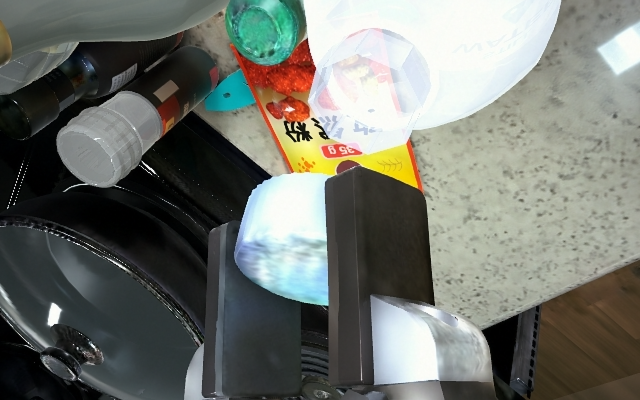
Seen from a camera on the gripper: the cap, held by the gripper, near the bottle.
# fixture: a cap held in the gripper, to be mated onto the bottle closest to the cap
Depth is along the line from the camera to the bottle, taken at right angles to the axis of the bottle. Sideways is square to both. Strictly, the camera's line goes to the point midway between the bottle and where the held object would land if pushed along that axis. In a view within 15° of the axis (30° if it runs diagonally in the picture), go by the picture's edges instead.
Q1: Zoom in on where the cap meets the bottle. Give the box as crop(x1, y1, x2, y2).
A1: crop(140, 30, 510, 400)
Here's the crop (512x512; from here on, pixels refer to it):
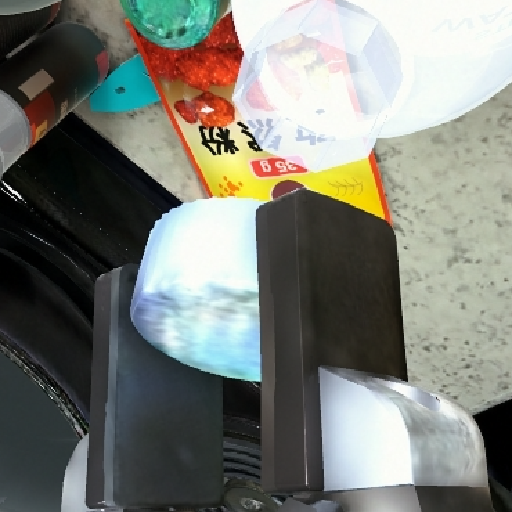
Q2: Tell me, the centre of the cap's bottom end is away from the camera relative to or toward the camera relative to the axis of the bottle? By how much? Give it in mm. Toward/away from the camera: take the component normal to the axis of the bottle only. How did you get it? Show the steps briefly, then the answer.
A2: Leading end at (253, 258), bottle at (308, 103)
Gap along the axis ≈ 24.8 mm
Pushed straight on, it lands at (301, 172)
Its miss has a component of 63.4 px away from the camera
Scale that way ≈ 4.68 px/mm
Offset = 63.4 / 4.68 = 13.5 mm
Answer: Away, 13.5 mm
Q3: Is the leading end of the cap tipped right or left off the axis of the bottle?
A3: Left
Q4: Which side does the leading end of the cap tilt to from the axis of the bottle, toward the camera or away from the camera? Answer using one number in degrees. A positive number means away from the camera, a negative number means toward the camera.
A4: -12
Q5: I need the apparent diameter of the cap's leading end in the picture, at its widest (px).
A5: 211 px
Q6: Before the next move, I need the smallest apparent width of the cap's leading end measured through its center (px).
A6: 108 px
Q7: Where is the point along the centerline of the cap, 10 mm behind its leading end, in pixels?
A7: (241, 314)
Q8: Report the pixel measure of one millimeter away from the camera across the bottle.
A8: 5.0
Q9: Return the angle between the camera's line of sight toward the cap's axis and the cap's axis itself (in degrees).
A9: 59°
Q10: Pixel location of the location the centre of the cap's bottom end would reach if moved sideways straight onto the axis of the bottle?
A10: (257, 185)
